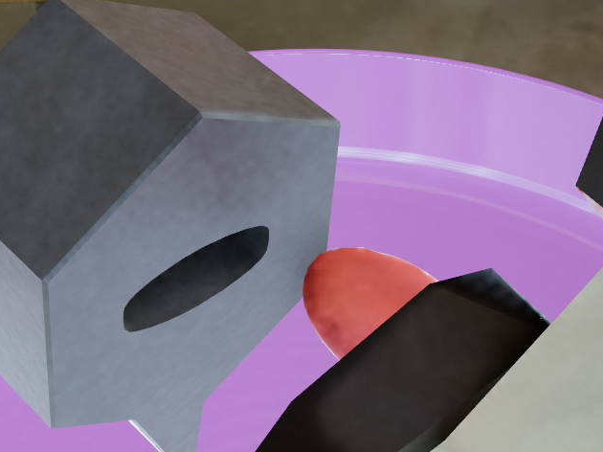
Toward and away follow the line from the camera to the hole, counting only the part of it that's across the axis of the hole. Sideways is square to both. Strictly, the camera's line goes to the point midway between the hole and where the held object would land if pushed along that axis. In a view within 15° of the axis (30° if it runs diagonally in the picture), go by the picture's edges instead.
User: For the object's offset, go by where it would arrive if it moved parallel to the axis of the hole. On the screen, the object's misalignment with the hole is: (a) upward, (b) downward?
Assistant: (a) upward

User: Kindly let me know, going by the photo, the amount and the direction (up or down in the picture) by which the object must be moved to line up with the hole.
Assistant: Down, 13 mm

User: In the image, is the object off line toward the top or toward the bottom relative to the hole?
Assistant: Toward the top

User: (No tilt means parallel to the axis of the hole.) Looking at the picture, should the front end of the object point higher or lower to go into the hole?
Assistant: lower

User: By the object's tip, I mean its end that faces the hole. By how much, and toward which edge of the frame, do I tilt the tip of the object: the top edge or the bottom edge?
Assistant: 3.2° toward the bottom edge

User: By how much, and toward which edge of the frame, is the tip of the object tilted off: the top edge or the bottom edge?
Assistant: 3.2° toward the top edge

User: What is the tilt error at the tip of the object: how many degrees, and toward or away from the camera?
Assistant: 4.6° toward the camera

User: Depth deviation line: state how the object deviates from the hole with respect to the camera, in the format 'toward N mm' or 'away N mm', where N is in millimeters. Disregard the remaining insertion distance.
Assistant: away 5 mm

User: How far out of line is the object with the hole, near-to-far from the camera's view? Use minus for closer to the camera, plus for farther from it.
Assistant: +5 mm
